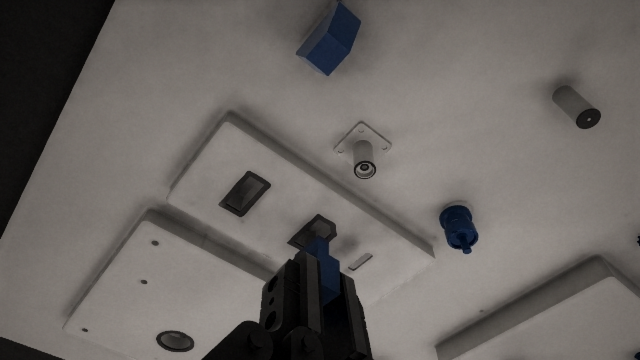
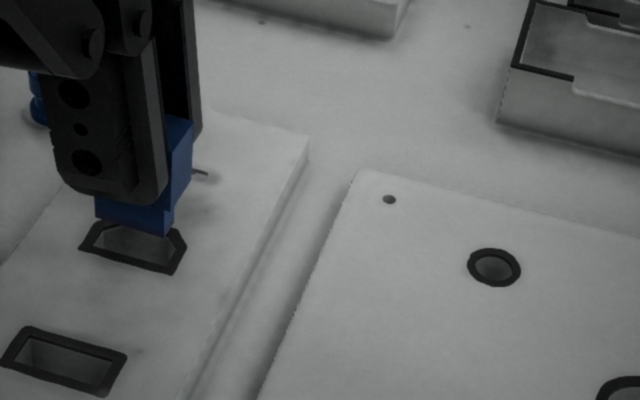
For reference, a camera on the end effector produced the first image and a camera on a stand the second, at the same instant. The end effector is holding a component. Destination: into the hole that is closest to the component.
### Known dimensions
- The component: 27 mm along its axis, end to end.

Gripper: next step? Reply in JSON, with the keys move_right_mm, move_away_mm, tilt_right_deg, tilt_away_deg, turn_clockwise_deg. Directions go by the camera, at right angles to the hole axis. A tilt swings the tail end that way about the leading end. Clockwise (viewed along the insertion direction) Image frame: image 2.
{"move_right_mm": 0.1, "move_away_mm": 0.3, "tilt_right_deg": -2, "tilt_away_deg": 0, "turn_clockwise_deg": 0}
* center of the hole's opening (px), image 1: [314, 236]
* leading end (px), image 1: [313, 249]
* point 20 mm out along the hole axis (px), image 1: [312, 270]
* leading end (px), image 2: [136, 217]
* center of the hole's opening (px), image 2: [138, 242]
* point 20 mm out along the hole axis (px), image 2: [135, 176]
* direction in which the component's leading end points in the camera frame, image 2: [-0.11, 0.75, 0.66]
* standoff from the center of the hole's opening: 8.1 mm
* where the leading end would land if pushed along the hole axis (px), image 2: [137, 242]
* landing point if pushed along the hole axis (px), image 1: [313, 236]
